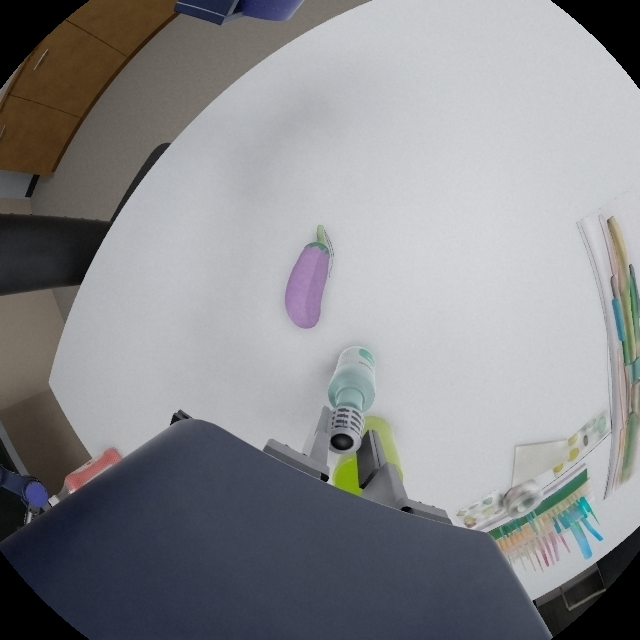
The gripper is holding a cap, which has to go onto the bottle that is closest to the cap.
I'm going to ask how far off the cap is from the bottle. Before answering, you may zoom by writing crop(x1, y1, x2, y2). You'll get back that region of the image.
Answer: crop(310, 380, 410, 480)
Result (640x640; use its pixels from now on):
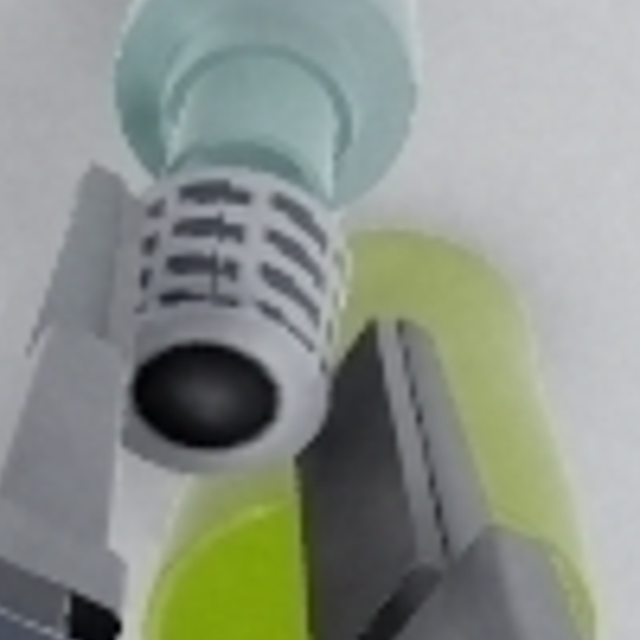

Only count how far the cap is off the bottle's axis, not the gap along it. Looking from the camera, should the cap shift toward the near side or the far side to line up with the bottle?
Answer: Near side

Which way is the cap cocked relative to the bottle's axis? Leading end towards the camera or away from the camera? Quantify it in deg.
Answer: towards, 6.1°

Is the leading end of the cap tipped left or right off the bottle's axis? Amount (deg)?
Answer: left, 1.5°
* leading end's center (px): [228, 264]
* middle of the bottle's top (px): [242, 206]
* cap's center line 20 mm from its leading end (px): [209, 377]
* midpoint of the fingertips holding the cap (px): [221, 318]
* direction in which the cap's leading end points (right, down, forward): [0.18, -0.28, 0.94]
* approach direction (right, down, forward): [0.19, -0.17, 0.97]
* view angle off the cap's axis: 37.8°
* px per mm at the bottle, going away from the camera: 7.3
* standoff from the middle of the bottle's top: 7.9 mm
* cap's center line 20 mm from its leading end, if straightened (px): [208, 361]
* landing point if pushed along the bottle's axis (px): [235, 230]
